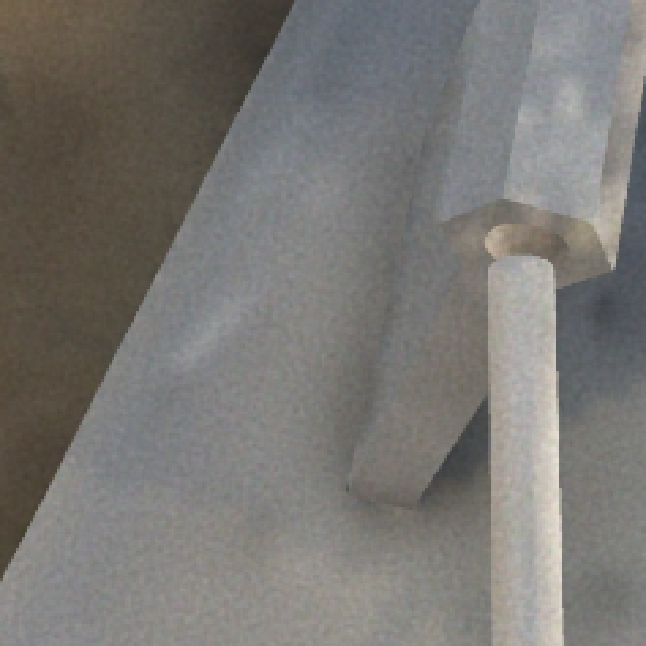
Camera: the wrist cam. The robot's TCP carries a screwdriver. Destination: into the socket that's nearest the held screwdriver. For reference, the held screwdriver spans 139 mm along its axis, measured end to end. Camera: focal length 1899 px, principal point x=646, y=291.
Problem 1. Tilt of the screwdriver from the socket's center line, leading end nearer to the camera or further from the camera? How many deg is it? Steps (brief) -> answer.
If it were straight, the screwdriver would be seen about 61° from end-on
It's seen about 69° from end-on
Its tail end leans 69 - 61 = 8° further from the camera, so its leading end points nearer to the camera
Answer: Nearer, 8°

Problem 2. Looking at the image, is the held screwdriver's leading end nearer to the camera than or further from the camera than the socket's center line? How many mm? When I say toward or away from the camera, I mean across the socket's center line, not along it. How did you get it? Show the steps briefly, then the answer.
Leading end at x=520, y=264, socket at x=526, y=247
Gap along the axis ≈ 7.7 mm
Pushed straight in, it lands at x=538, y=167
Its miss has a component of 80.5 px nearer to the camera
Scale that way ≈ 7.21 px/mm
Offset = 80.5 / 7.21 = 11.2 mm
Answer: Nearer, 11.2 mm

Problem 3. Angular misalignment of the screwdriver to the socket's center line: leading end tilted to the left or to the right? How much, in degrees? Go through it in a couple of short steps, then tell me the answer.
Leading end at x=520, y=264
20 mm back along its center line: x=527, y=561
If it were straight, that would be at x=469, y=544
The difference has a component of 60.9 px to the right
At about 16.14 px/mm, that's 60.9 / 16.14 = 3.8 mm
Its tail end leans asin(3.8 / 20) = 11° that way, so its leading end points to the left
Answer: Left, 11°

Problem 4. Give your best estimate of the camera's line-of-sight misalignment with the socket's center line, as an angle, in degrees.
60°

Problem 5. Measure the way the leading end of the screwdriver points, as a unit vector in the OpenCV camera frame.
[-0.04, -0.94, 0.34]

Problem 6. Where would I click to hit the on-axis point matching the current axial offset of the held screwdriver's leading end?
x=510, y=339
